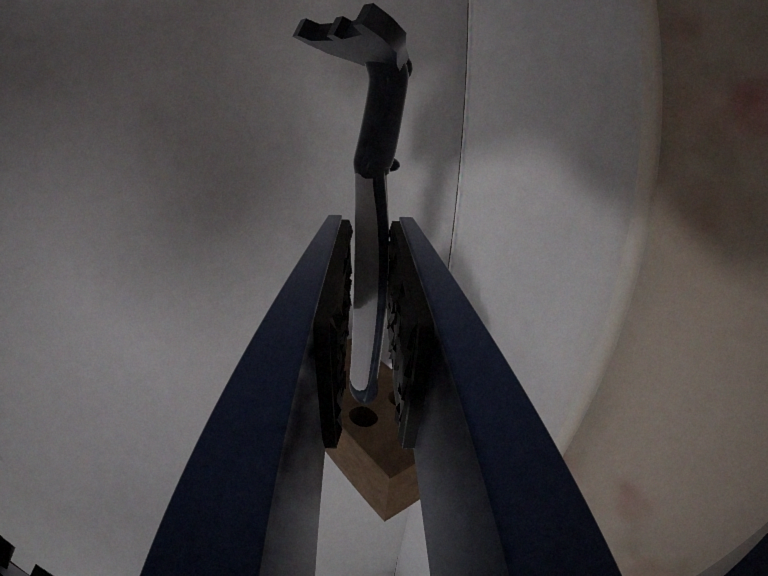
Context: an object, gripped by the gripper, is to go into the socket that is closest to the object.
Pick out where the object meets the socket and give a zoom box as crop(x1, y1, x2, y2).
crop(270, 320, 430, 480)
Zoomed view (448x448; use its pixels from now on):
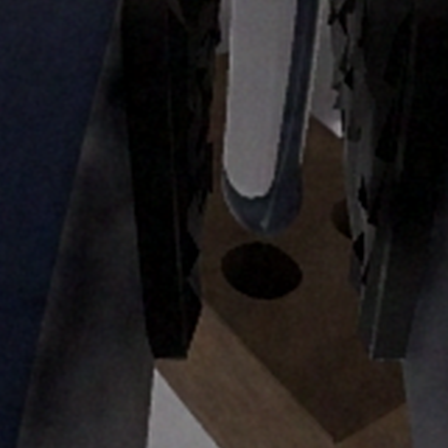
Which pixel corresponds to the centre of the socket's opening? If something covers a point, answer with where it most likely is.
(261, 270)
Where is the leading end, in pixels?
(262, 212)
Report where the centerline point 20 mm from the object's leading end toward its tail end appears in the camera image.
(265, 113)
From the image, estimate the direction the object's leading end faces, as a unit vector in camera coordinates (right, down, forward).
[-0.06, 0.79, 0.60]
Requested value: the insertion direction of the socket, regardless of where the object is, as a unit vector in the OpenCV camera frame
[-0.05, 0.92, 0.38]
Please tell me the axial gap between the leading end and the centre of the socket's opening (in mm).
10.7 mm
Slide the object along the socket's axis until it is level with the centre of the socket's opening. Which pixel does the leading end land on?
(261, 270)
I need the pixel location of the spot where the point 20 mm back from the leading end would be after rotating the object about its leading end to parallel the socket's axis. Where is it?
(265, 84)
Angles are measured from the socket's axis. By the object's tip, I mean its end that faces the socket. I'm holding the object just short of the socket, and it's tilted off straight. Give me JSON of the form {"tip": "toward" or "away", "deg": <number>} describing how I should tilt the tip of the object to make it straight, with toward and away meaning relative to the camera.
{"tip": "toward", "deg": 14.6}
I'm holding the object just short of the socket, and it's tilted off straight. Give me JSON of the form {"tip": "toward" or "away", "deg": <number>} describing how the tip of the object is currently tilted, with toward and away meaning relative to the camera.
{"tip": "away", "deg": 14.6}
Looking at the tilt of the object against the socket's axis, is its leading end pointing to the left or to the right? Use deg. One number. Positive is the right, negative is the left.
-0.4
